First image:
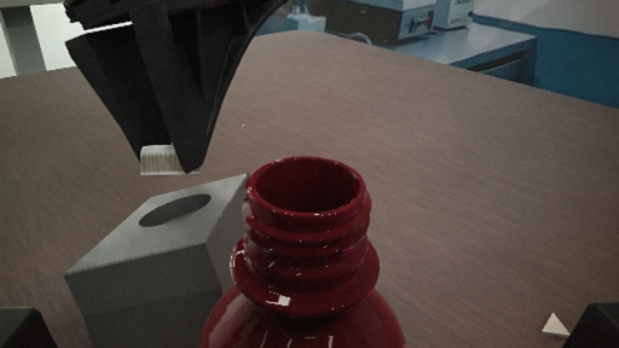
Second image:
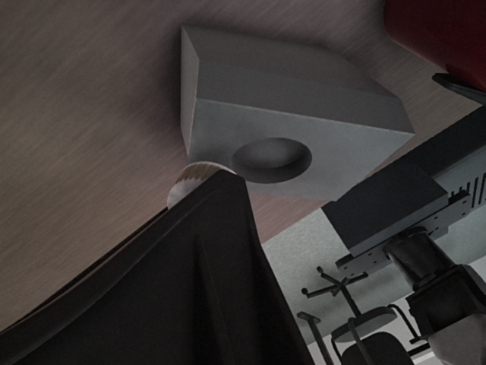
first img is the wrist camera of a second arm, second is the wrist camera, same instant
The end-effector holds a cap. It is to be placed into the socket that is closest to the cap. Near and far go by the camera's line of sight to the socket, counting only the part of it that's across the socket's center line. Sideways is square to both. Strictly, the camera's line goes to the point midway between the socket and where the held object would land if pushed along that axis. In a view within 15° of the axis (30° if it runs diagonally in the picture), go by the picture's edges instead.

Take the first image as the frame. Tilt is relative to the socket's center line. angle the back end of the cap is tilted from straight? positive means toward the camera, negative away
-12°
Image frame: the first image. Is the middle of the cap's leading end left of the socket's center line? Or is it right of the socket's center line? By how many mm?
3.9 mm right
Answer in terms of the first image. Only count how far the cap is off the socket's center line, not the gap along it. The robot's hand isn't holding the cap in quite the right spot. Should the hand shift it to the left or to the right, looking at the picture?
It should shift it to the left.
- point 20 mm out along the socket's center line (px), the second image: (274, 204)
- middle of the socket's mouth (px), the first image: (175, 209)
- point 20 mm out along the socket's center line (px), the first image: (160, 171)
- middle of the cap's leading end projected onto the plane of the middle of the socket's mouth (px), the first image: (178, 195)
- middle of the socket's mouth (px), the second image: (270, 163)
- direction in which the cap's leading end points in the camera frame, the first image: [0.02, 1.00, -0.01]
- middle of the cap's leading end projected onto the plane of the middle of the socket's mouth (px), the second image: (214, 166)
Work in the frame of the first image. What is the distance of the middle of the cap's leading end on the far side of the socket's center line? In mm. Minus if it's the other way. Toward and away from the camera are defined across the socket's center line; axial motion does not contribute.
24.8
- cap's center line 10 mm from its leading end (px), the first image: (170, 156)
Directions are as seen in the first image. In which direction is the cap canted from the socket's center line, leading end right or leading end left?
left
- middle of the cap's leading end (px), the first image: (171, 175)
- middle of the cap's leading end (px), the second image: (213, 189)
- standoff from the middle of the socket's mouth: 11.7 mm
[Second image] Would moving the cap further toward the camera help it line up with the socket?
Yes
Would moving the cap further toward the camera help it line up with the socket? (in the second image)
Yes
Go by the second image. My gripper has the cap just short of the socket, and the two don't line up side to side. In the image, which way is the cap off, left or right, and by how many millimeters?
Left, 25.1 mm
